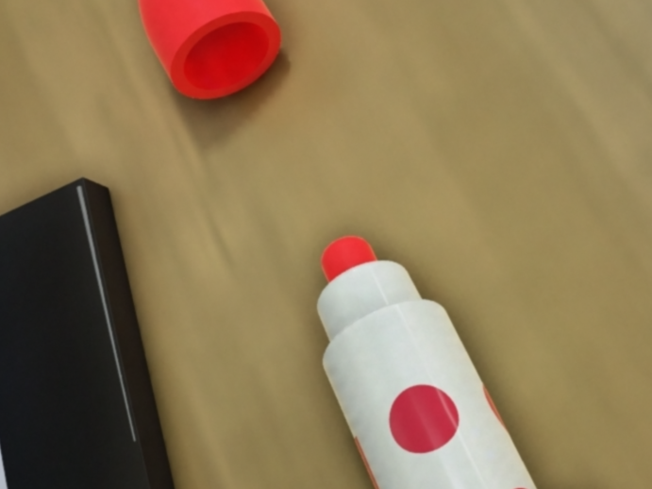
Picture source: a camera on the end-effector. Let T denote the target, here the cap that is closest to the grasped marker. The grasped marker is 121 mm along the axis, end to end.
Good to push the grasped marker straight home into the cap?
Not yet. Tilt the grasped marker's back end 5° right and 7° away from the camera, pivoting on its leading end. Then guide it straight in.

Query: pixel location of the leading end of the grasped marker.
(341, 246)

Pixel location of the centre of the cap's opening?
(226, 56)

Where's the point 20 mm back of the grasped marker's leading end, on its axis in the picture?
(399, 370)

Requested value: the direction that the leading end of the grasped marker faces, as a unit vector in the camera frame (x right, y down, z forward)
[-0.40, -0.78, 0.47]

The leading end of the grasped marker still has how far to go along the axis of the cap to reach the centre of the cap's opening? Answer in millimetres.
36 mm

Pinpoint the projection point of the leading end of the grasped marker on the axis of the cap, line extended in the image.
(341, 247)

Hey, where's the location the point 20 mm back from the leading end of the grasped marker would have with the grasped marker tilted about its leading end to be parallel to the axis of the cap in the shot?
(415, 370)

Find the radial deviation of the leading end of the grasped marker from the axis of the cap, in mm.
0
